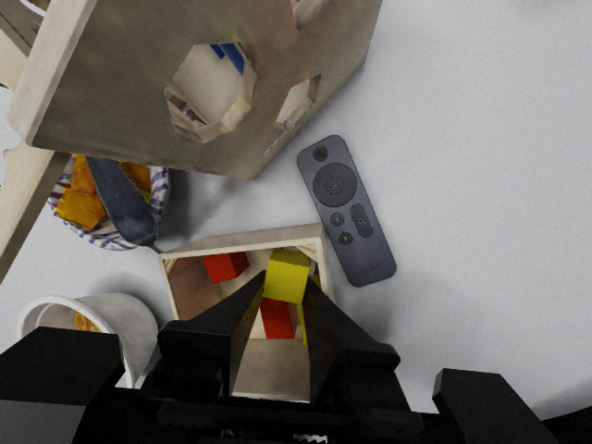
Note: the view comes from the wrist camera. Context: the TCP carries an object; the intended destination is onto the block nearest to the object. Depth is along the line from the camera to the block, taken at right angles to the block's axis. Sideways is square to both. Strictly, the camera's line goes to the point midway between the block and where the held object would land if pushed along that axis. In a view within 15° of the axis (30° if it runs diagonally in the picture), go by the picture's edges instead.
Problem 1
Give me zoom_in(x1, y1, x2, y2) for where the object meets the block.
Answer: zoom_in(230, 210, 340, 320)
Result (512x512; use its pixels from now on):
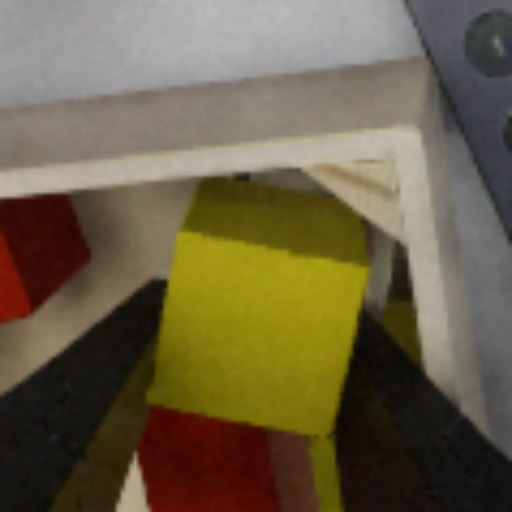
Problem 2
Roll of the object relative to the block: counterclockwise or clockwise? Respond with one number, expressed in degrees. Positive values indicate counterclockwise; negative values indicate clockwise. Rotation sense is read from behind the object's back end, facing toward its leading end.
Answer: -1.6
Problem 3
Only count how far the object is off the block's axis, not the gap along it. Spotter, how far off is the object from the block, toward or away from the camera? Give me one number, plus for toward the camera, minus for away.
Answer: -4.4 mm
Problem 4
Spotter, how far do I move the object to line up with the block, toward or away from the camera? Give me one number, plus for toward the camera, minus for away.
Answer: +4.4 mm
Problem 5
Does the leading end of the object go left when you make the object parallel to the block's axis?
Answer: no
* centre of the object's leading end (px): [267, 261]
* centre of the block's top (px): [313, 252]
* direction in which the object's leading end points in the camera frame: [0.02, -0.19, 0.98]
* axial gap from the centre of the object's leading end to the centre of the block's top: 3.0 mm
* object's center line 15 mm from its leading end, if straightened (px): [246, 297]
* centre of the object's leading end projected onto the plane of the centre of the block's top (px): [270, 254]
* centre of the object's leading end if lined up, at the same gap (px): [310, 258]
